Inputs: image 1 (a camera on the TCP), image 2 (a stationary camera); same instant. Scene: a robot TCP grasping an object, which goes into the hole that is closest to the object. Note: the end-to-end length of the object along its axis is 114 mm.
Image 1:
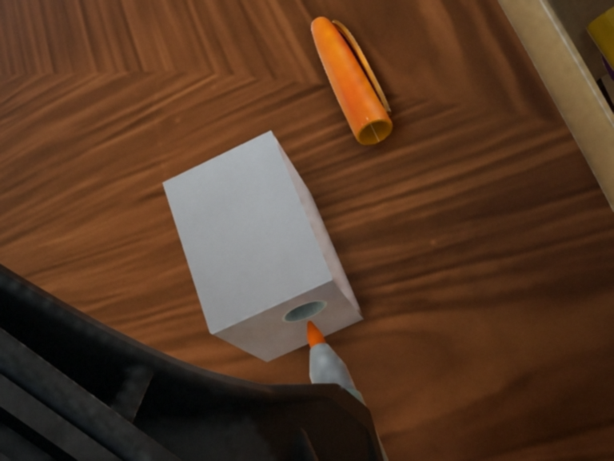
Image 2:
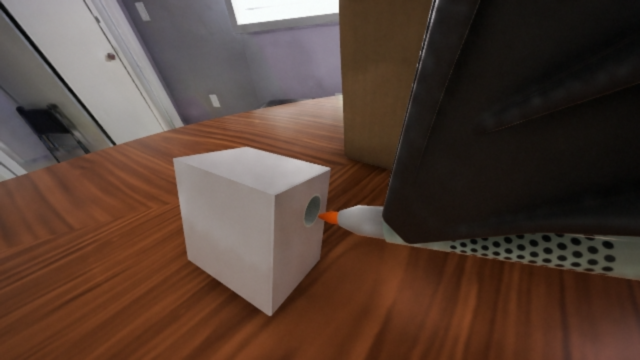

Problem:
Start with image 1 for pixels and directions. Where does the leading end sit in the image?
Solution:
[308, 320]

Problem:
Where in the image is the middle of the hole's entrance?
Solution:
[304, 311]

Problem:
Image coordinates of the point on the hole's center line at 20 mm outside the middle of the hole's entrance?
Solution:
[330, 378]

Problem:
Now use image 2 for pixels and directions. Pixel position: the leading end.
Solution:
[317, 216]

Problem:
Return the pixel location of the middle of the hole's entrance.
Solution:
[312, 210]

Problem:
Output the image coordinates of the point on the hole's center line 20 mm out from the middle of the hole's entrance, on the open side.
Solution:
[361, 228]

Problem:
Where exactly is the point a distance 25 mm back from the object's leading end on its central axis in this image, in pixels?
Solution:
[384, 222]

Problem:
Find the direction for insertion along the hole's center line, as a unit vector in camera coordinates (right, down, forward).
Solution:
[-0.87, -0.25, 0.43]

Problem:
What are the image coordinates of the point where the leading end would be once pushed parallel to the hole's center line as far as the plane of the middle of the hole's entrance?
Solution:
[312, 214]

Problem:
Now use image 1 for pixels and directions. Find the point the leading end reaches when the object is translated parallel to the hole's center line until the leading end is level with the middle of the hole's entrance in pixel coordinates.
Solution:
[305, 312]

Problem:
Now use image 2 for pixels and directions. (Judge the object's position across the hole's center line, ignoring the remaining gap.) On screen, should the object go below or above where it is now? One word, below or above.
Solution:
above

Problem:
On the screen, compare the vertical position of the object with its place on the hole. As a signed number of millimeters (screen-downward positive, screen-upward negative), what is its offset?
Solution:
+1 mm

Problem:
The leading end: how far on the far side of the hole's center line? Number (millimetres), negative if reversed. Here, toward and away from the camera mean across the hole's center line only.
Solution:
1

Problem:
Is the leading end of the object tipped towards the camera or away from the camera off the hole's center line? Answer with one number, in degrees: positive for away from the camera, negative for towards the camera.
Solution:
7

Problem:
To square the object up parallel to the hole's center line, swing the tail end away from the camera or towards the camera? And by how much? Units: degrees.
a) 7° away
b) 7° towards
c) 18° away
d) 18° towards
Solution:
a

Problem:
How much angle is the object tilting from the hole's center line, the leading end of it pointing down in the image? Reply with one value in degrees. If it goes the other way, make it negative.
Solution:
13

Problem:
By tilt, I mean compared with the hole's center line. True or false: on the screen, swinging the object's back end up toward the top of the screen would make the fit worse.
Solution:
True
